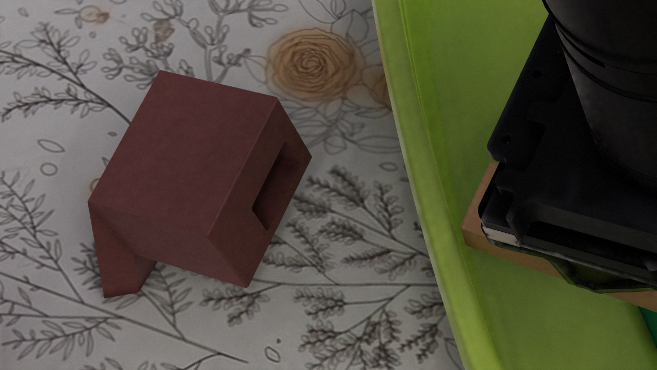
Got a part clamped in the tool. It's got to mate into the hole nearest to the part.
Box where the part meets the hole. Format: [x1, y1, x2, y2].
[180, 0, 550, 370]
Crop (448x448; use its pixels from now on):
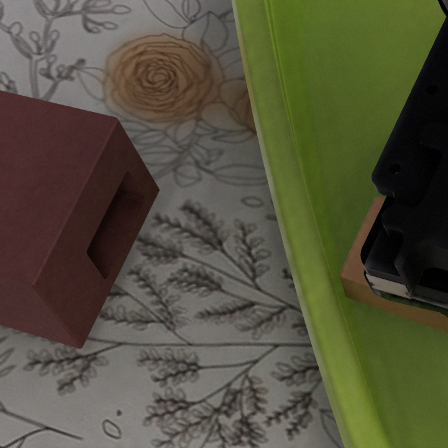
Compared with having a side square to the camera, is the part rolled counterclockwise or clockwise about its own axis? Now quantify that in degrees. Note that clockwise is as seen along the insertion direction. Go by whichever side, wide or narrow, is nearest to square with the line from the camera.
clockwise, 22 degrees
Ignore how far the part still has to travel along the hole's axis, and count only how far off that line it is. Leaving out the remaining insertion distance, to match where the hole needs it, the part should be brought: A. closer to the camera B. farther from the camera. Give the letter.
A
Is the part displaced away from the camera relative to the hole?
Yes
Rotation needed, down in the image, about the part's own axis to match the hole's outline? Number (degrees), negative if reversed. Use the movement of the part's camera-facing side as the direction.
-1
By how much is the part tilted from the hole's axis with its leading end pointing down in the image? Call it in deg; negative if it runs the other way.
-4
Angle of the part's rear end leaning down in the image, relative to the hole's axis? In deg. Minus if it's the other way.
4
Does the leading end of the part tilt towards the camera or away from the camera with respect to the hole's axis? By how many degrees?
towards, 5 degrees
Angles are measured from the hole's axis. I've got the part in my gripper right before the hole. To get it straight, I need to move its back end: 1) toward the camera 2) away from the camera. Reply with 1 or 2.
1
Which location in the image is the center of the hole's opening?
[116, 225]
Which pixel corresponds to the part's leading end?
[360, 245]
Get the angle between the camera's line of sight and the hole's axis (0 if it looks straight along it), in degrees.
61 degrees
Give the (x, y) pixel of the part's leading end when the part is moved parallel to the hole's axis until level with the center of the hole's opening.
[130, 187]
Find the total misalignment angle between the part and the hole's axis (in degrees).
7 degrees
